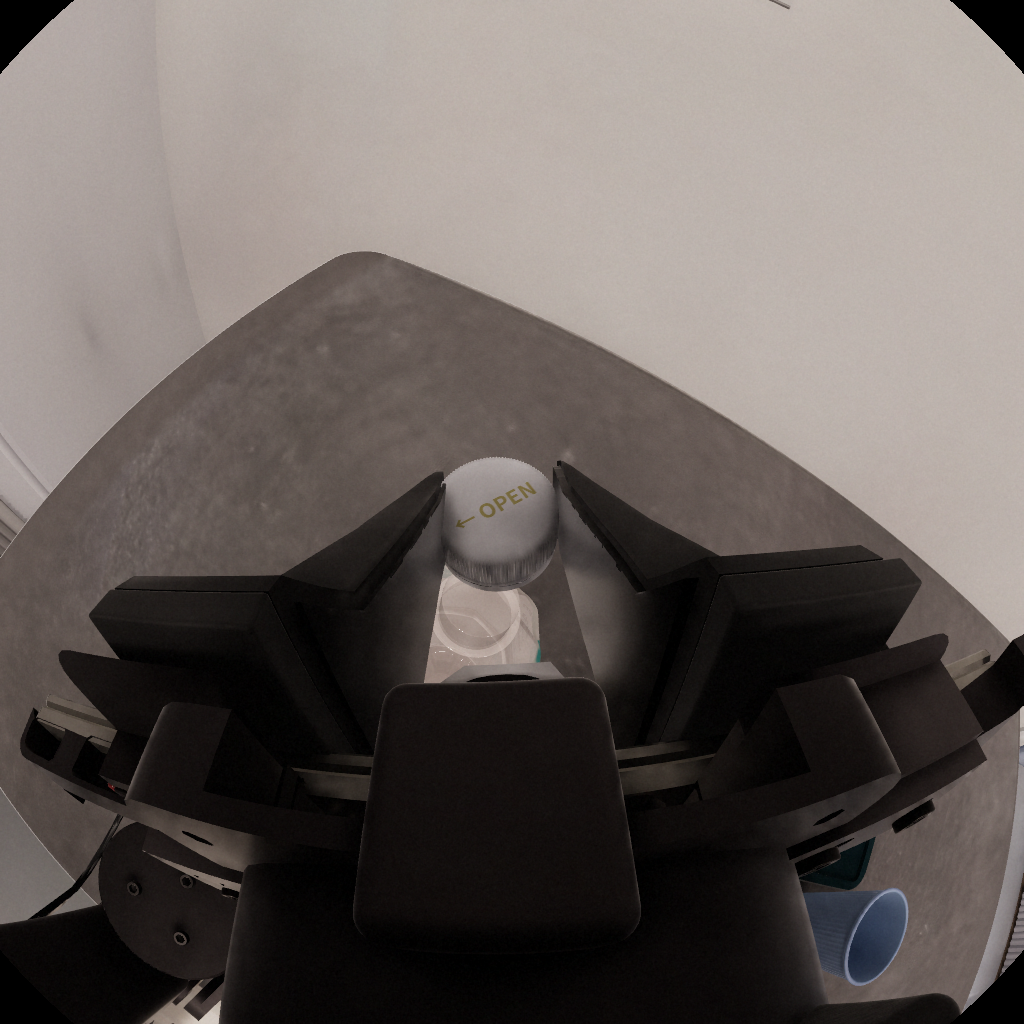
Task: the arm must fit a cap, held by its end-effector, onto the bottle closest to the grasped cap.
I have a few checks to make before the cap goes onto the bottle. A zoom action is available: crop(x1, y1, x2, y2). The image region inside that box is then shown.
crop(370, 420, 610, 660)
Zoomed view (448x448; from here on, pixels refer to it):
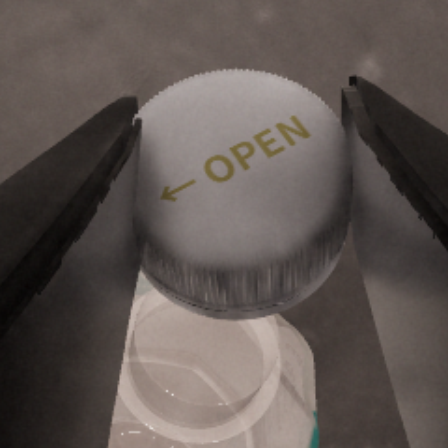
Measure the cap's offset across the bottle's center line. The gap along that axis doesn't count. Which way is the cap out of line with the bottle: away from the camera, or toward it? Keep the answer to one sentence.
It is out of line away from the camera.
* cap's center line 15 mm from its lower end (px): [232, 159]
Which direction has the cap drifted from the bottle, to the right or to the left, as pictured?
It has drifted to the left.
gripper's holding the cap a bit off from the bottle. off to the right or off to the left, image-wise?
to the left
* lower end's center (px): [237, 220]
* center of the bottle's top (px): [208, 334]
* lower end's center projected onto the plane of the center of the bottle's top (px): [205, 303]
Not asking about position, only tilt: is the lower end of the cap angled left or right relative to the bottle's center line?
right
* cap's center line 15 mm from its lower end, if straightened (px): [259, 165]
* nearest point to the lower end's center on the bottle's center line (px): [241, 257]
